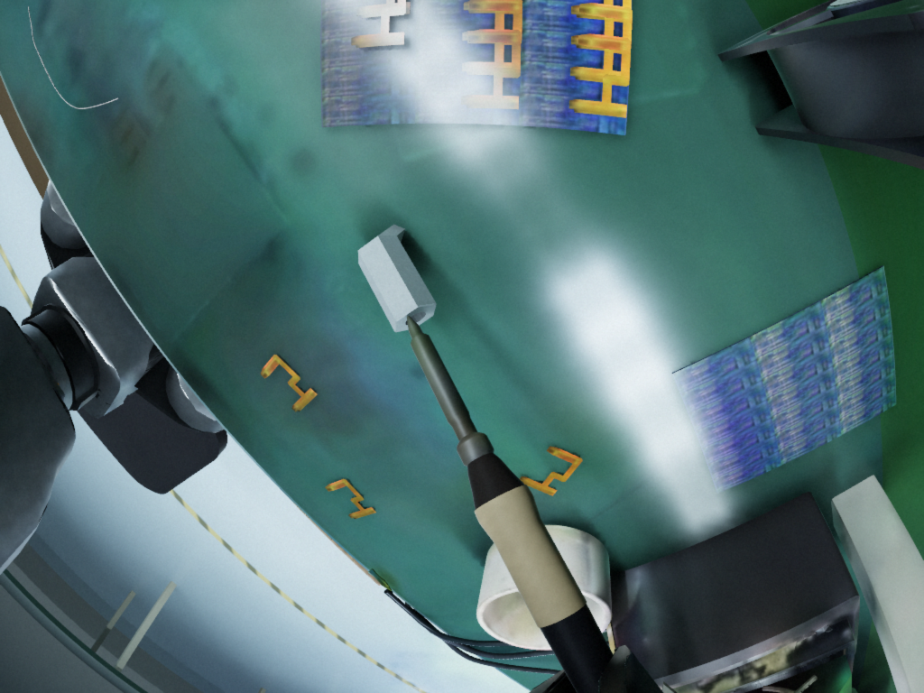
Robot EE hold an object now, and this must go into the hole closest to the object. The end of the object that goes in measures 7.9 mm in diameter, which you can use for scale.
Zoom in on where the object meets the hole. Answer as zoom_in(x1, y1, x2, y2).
zoom_in(340, 270, 440, 370)
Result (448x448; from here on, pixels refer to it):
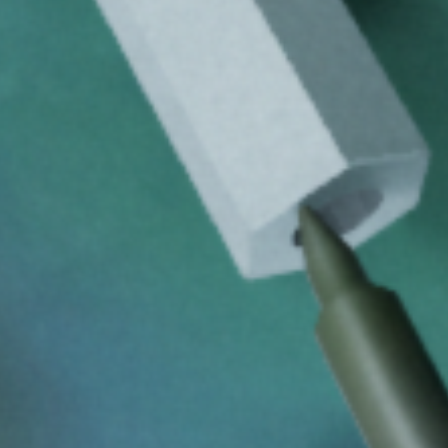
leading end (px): [303, 209]
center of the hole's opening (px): [337, 218]
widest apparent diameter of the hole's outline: 102 px
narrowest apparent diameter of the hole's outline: 35 px
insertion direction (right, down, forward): [-0.49, -0.84, 0.25]
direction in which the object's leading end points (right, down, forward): [-0.43, -0.79, 0.43]
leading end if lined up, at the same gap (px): [342, 226]
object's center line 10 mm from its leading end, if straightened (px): [356, 304]
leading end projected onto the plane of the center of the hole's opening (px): [299, 201]
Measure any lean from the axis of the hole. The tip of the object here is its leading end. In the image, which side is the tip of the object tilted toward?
Right
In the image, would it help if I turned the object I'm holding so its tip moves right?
No
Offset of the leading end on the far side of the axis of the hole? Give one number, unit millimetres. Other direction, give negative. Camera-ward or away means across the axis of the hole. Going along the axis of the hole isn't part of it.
-8.6
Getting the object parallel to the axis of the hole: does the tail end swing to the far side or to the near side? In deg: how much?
11° to the far side
